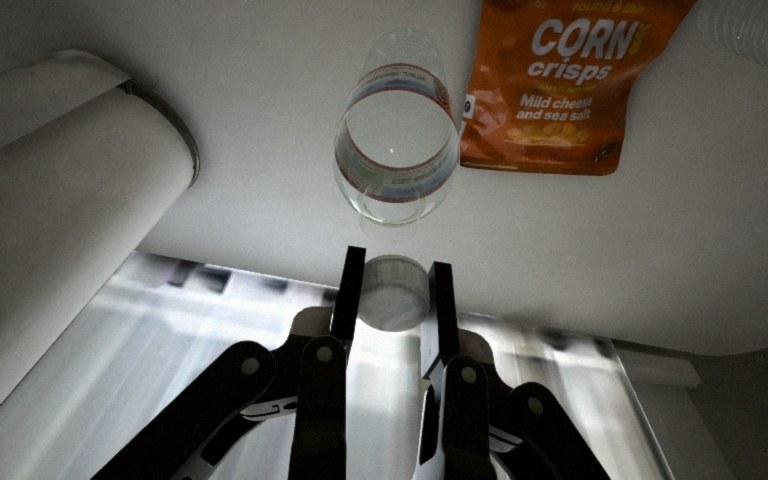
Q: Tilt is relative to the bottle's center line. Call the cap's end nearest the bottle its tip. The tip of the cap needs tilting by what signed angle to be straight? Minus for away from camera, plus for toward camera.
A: +6°

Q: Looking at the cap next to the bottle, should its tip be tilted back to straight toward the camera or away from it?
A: Its tip should be tilted back toward the camera.

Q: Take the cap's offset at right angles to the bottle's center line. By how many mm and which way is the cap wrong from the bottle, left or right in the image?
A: 3.4 mm right

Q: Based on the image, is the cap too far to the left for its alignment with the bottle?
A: No

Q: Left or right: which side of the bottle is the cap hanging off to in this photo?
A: right

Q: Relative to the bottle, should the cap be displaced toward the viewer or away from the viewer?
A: Toward the viewer

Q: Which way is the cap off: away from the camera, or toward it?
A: away

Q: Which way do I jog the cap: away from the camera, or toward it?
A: toward
